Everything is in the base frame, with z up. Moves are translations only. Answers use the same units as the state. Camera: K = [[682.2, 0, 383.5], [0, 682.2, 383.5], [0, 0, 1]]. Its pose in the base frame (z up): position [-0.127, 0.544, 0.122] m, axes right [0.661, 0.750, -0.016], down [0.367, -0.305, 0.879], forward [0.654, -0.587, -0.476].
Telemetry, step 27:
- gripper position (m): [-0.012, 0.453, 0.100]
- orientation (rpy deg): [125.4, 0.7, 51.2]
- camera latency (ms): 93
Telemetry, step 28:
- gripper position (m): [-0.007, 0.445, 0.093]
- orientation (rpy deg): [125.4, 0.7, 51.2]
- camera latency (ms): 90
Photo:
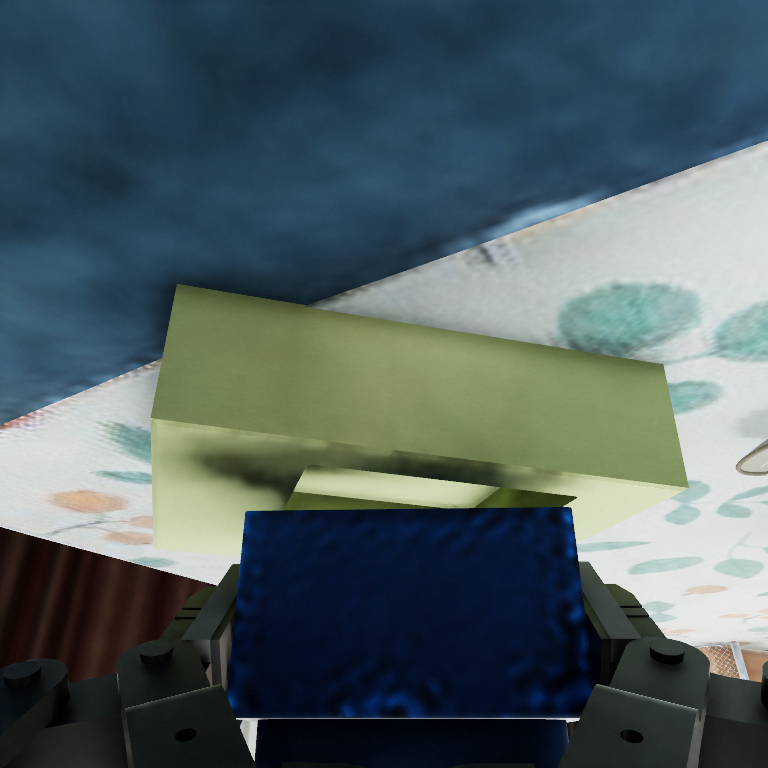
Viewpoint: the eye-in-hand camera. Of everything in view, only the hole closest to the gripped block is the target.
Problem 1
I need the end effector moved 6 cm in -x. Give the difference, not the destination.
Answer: [-0.060, 0.000, 0.000]

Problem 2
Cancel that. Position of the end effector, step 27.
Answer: [-0.012, 0.453, 0.100]

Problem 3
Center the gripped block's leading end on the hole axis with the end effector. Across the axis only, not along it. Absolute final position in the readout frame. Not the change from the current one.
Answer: [0.005, 0.434, 0.093]
